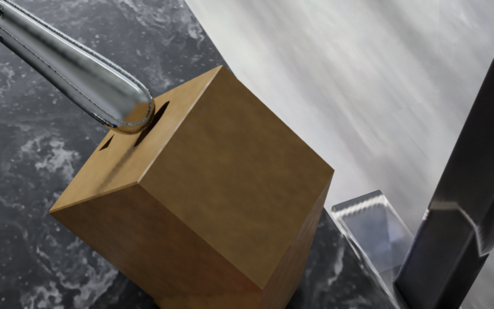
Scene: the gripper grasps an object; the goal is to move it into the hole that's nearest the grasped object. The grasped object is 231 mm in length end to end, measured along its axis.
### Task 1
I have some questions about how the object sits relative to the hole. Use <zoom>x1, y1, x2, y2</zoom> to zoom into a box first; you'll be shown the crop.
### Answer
<zoom>0, 0, 260, 260</zoom>
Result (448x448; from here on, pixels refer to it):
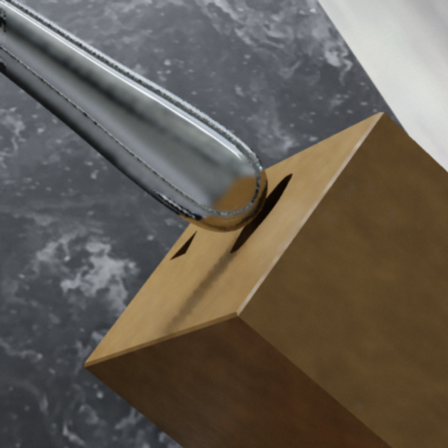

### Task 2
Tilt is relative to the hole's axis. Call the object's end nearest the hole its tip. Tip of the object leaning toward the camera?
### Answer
Yes

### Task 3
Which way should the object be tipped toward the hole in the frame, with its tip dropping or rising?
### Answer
dropping

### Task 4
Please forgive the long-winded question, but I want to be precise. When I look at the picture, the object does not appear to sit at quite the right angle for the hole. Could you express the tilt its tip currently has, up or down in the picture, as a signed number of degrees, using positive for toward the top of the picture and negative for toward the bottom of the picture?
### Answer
+6°
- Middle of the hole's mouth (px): (261, 213)
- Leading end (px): (259, 211)
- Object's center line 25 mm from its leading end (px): (161, 142)
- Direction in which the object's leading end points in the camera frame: [0.79, 0.56, 0.24]

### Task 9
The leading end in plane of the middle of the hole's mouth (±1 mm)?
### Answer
Yes
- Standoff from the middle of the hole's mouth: 0.6 mm
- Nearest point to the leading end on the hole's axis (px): (259, 211)
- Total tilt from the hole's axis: 8°
